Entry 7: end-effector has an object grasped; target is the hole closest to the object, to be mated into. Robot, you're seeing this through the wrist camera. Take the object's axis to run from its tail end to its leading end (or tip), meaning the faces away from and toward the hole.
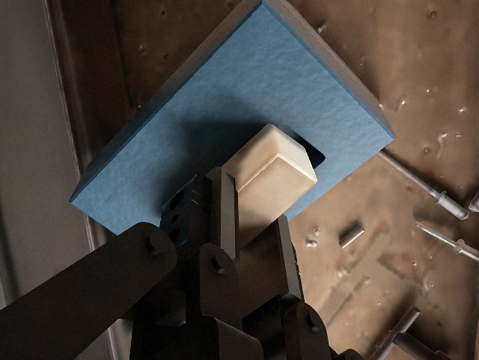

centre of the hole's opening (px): [240, 196]
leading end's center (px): [226, 191]
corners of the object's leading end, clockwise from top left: [152, 231], [270, 118], [306, 149], [189, 254]
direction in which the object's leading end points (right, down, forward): [-0.09, -0.55, 0.83]
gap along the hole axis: 3.0 mm
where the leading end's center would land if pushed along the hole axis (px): [226, 186]
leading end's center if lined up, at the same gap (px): [240, 201]
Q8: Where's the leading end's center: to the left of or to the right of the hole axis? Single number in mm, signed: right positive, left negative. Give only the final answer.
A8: -4.9
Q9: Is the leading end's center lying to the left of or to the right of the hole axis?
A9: left
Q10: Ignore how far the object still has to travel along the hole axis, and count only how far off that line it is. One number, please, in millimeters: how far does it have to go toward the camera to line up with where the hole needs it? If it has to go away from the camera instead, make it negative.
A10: -3.7 mm
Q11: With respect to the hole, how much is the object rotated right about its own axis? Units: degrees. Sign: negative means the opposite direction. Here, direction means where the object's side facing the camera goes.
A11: 0
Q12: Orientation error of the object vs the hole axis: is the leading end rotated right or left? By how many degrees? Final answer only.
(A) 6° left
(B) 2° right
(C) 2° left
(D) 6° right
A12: A
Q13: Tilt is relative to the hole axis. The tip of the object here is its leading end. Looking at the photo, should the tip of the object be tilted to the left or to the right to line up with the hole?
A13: To the right.
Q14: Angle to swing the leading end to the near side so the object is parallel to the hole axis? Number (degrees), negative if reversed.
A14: -1
